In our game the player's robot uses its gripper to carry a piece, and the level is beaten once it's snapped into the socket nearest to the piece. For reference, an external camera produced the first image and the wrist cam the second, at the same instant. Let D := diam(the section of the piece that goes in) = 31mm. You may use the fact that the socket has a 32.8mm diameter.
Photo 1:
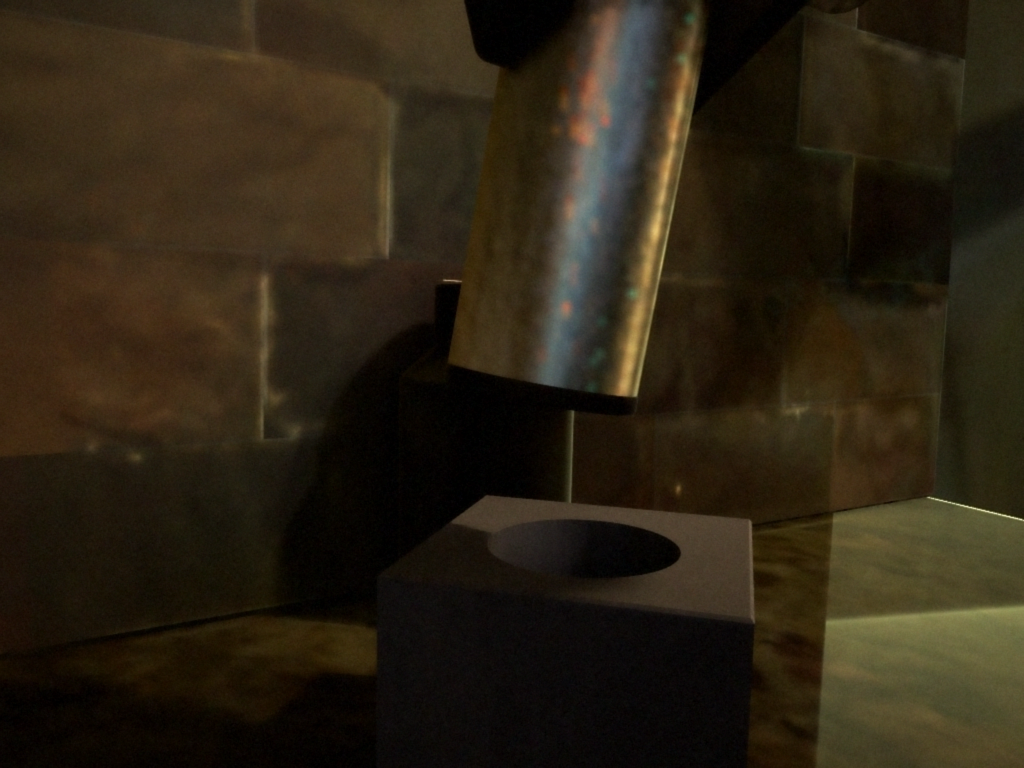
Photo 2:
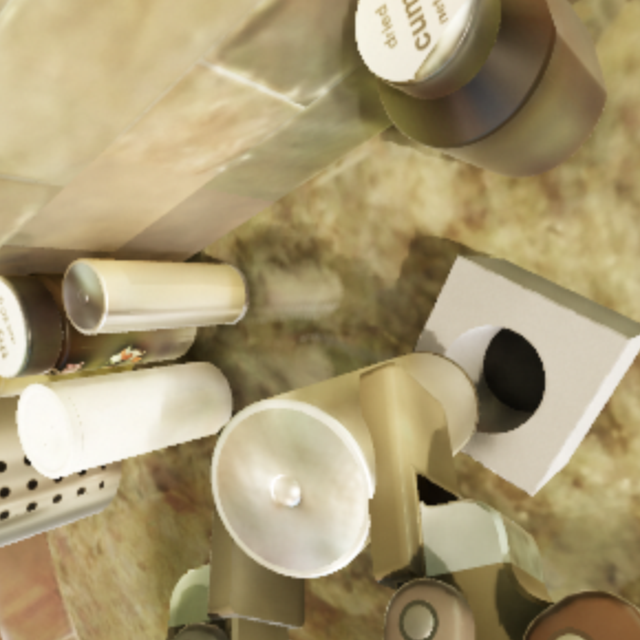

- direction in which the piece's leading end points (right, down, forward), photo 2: [0.44, -0.20, 0.88]
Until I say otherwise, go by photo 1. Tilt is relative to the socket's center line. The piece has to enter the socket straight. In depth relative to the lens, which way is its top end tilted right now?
Away from the lens
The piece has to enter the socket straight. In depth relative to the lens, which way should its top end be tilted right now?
Toward the lens
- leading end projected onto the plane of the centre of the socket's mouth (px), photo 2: (459, 393)
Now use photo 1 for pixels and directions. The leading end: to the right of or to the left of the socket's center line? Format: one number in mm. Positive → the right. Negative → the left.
-8.0
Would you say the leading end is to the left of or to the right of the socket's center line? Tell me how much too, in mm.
left, 8.0 mm
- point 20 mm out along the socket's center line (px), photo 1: (586, 429)
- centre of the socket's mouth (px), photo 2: (489, 380)
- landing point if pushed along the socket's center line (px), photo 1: (534, 555)
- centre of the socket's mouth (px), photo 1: (583, 545)
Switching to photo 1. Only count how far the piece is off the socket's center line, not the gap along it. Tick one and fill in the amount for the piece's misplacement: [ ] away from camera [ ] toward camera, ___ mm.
Toward camera, 6.7 mm
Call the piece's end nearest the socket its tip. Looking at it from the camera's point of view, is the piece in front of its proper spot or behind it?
front
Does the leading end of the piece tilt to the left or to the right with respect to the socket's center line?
left
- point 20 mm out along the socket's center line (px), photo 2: (464, 389)
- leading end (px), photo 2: (423, 407)
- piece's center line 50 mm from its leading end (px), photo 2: (354, 448)
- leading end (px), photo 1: (539, 396)
